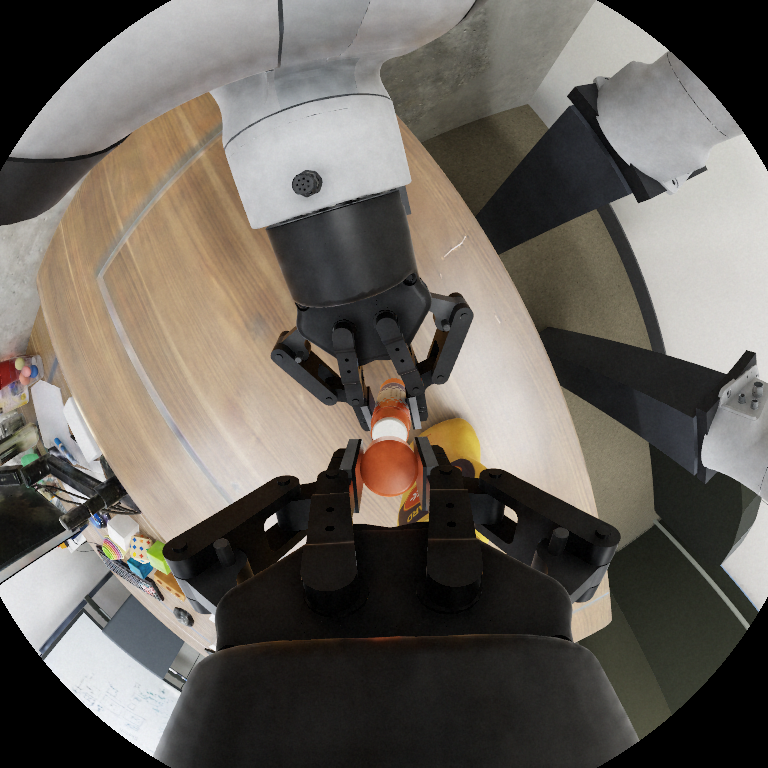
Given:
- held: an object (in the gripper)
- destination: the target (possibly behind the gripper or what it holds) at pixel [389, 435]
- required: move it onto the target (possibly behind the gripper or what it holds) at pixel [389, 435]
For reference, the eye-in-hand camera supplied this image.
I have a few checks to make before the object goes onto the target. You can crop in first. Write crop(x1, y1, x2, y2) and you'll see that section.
crop(340, 420, 470, 550)
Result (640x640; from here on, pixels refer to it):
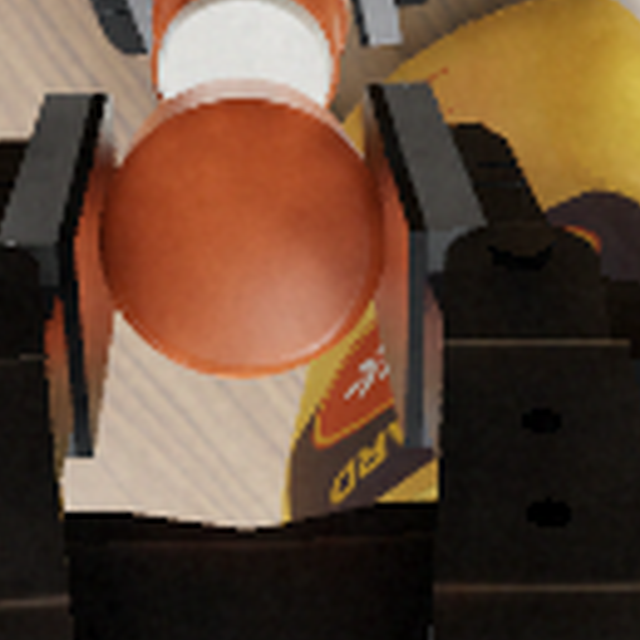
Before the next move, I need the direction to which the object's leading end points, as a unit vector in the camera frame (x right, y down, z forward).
[0.01, 0.09, 1.00]
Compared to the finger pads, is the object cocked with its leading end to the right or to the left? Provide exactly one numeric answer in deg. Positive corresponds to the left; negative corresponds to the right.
0
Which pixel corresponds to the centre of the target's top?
[242, 74]
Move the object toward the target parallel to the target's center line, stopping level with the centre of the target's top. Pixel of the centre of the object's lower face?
[255, 75]
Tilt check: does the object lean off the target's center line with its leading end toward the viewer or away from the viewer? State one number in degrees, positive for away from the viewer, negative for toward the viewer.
20
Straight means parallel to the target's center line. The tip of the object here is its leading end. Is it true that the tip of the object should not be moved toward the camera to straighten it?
No
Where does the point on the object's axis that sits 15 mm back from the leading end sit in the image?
[242, 225]
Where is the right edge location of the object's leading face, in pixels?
[364, 214]
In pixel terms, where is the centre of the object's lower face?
[240, 200]
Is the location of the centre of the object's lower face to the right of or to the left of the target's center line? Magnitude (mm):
2 mm right
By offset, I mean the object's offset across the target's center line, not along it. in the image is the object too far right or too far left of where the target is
too far right
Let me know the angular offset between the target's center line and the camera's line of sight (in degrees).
25
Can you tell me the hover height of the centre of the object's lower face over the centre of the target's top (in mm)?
33
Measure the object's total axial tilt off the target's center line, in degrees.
20
